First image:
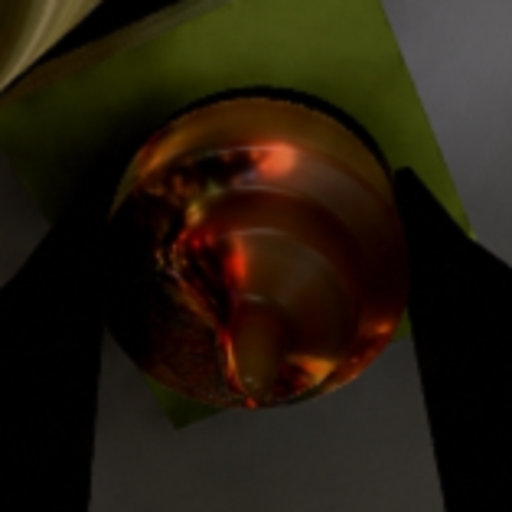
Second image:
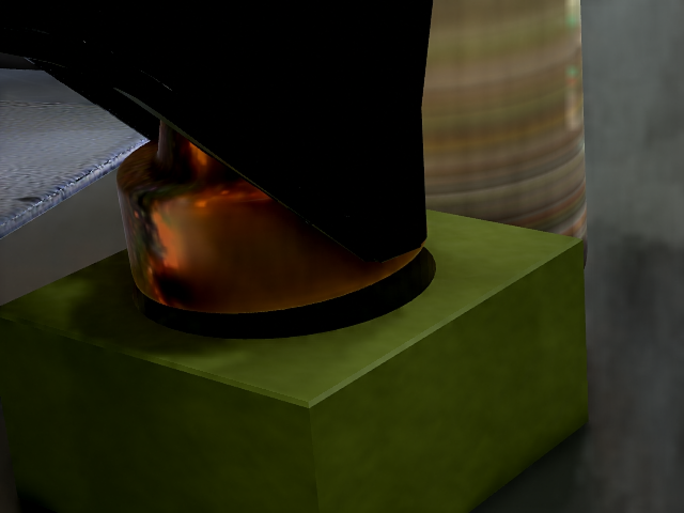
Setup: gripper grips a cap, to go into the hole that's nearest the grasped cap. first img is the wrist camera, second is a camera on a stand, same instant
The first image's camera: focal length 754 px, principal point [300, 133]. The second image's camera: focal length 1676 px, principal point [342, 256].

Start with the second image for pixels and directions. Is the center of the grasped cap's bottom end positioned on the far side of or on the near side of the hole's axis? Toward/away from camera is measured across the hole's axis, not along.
far side
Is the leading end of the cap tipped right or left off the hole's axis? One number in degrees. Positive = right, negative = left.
+3
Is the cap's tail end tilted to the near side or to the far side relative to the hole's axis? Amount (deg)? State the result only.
1° to the near side
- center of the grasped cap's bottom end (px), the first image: [255, 229]
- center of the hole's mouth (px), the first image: [261, 220]
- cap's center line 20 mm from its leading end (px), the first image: [255, 284]
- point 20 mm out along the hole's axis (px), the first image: [262, 267]
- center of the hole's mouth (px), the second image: [284, 276]
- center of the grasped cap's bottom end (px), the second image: [280, 252]
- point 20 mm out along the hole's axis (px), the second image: [274, 177]
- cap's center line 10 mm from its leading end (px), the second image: [272, 203]
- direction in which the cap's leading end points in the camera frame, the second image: [0.14, 0.92, 0.37]
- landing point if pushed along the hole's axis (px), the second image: [282, 273]
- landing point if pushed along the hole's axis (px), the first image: [255, 219]
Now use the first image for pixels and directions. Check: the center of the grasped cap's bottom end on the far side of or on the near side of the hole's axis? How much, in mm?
0.3 mm to the near side
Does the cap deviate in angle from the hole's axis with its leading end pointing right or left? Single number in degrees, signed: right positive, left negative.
+1
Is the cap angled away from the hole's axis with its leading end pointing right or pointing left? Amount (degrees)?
1° right
